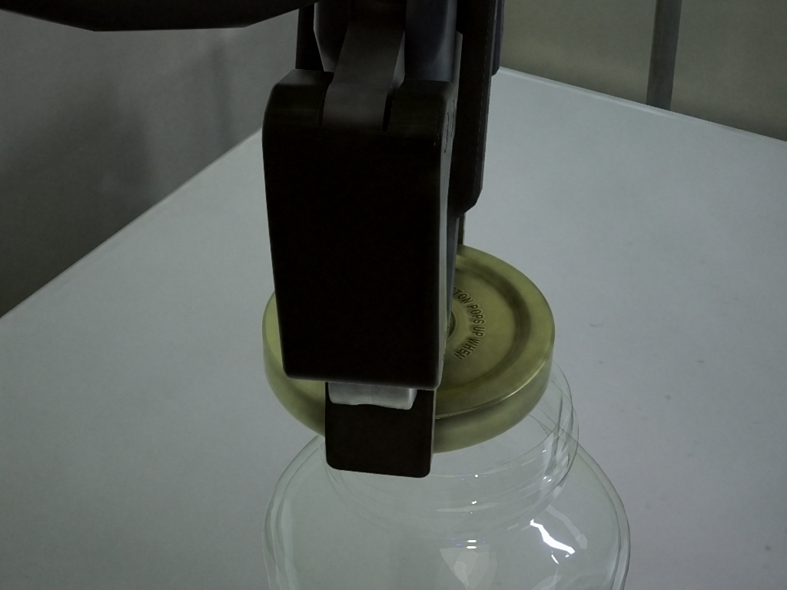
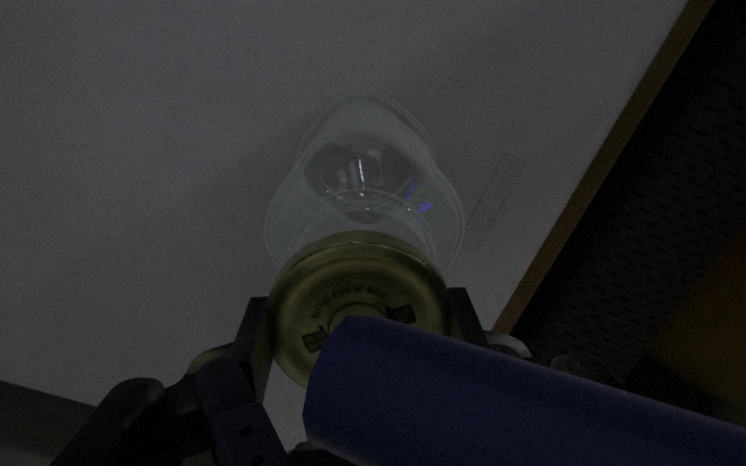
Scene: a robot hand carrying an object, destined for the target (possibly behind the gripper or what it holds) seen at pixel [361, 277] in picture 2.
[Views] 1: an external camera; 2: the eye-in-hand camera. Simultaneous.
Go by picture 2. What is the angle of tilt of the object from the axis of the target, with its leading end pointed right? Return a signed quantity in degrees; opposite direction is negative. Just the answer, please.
-1
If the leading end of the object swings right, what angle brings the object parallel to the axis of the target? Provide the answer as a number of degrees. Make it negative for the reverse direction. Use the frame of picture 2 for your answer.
1
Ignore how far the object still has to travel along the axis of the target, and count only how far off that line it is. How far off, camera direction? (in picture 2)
9 mm too far from the camera.
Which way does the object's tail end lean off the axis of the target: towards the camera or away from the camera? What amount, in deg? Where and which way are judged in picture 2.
towards, 1 degree
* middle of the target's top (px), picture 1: (447, 392)
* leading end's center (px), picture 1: (407, 356)
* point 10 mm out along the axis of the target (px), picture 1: (448, 358)
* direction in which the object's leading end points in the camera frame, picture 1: [-0.01, 0.80, 0.61]
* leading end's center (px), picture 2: (359, 312)
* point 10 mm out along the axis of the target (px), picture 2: (361, 291)
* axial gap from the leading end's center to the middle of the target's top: 9 mm
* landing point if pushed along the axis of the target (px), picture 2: (359, 299)
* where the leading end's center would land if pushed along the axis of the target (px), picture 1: (407, 386)
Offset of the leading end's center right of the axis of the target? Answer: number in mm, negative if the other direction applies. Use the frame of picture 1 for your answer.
-9
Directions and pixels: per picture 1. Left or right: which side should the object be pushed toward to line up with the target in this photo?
right
